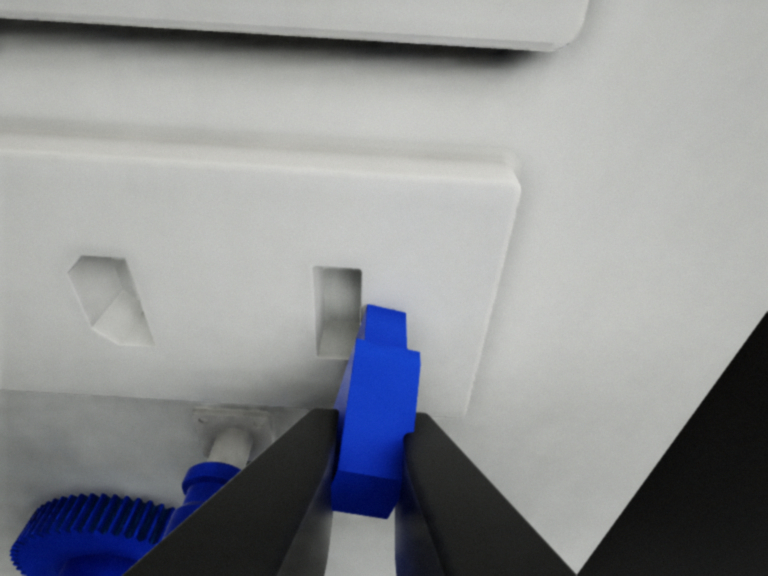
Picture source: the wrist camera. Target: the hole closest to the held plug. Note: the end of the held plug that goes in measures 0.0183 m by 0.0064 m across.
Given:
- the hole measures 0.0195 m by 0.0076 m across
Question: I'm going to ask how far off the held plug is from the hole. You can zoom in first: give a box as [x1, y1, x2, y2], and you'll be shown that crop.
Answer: [240, 200, 590, 550]
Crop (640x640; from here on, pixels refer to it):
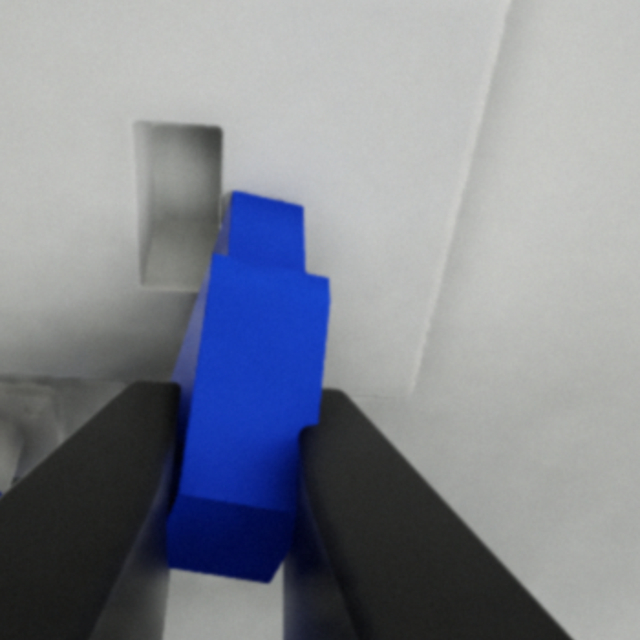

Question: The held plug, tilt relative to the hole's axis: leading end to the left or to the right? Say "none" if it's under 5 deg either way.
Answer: none

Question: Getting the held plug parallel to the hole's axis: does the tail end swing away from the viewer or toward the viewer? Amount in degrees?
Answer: 0 deg

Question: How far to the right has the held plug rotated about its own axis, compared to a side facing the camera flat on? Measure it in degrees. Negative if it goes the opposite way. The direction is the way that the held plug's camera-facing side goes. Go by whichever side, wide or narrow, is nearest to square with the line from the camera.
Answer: 12

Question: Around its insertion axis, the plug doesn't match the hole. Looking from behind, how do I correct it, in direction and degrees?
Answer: Counter-clockwise by 13°

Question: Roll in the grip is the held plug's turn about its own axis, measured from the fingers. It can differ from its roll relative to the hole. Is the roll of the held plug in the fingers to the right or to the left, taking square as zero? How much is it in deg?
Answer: right, 12 deg

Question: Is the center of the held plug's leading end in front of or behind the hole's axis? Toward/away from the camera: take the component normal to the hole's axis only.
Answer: behind

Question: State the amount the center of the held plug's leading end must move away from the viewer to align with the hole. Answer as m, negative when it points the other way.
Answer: -0.0054

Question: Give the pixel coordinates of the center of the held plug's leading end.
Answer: [242, 270]

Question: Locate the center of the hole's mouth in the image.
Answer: [178, 214]

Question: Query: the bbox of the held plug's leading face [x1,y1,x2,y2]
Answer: [187, 190, 304, 339]

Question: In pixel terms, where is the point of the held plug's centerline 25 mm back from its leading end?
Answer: [227, 526]

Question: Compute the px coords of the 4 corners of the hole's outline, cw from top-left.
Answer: [131, 121], [223, 127], [218, 293], [140, 288]

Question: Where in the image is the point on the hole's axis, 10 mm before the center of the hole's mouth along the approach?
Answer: [163, 296]

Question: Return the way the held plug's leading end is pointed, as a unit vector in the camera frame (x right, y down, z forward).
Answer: [0.02, -0.61, 0.80]

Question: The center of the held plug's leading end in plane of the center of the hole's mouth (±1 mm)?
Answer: yes

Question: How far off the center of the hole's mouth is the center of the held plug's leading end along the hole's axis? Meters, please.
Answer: 0.0005 m

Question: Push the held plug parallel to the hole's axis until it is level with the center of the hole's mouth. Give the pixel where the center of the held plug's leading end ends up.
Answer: [242, 266]
